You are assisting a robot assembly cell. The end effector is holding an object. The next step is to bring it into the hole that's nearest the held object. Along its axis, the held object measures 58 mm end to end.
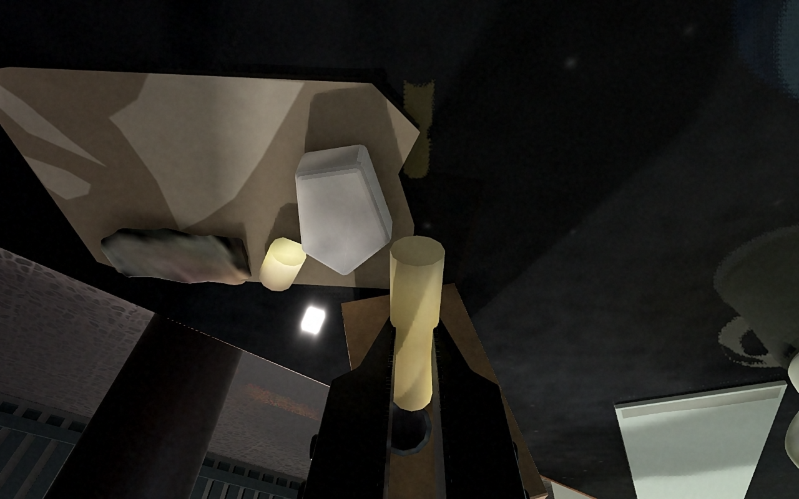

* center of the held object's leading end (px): [411, 392]
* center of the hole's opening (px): [403, 426]
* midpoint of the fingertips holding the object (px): [414, 317]
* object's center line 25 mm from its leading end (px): [413, 340]
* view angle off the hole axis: 21.5 degrees
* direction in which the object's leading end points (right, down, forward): [-0.01, 0.83, 0.56]
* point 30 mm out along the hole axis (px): [405, 387]
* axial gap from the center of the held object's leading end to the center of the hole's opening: 20.9 mm
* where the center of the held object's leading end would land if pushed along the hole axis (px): [409, 418]
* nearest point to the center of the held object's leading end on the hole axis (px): [404, 400]
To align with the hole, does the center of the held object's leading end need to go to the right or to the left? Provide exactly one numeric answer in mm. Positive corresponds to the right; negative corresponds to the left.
-2.1
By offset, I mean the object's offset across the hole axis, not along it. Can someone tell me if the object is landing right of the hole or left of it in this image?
It's landing right of it.
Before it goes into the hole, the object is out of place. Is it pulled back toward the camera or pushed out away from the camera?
Pushed out
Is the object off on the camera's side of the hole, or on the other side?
the other side
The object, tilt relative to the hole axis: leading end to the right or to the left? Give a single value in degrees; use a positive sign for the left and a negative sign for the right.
-0.6
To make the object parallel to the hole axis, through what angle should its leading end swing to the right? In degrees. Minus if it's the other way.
-0.6
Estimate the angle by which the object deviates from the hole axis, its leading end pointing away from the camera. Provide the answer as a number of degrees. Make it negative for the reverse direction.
-10.1
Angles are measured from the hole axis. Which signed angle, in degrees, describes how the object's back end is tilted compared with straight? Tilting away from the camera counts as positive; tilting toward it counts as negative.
+10.1°
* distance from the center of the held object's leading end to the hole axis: 3.6 mm
